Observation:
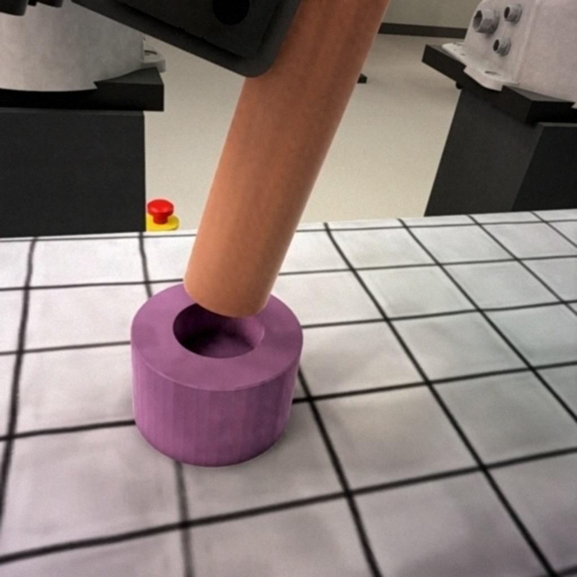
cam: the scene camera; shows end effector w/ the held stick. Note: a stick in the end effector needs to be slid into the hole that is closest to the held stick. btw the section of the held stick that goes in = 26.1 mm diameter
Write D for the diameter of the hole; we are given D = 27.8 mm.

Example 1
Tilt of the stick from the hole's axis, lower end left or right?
Left
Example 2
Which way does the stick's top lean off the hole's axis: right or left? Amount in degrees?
13° right
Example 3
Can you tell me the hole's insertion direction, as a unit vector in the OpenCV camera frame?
[-0.13, 0.81, 0.57]
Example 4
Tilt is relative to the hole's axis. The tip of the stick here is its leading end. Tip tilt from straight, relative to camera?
4° toward the camera.
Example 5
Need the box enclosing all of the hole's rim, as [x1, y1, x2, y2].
[172, 300, 264, 358]
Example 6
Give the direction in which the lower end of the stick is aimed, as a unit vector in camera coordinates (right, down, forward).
[-0.34, 0.81, 0.47]
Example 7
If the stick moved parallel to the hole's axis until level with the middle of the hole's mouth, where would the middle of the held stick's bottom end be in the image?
(222, 318)
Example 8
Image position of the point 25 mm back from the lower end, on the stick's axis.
(249, 221)
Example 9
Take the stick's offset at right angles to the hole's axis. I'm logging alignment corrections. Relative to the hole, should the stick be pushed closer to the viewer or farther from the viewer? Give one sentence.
It should be pushed closer to the viewer.
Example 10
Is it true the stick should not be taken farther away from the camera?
Yes
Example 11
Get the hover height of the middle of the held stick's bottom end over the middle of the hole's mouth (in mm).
9.6
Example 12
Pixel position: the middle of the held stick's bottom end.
(224, 293)
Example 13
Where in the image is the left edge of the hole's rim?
(172, 324)
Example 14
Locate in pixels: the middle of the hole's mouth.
(219, 327)
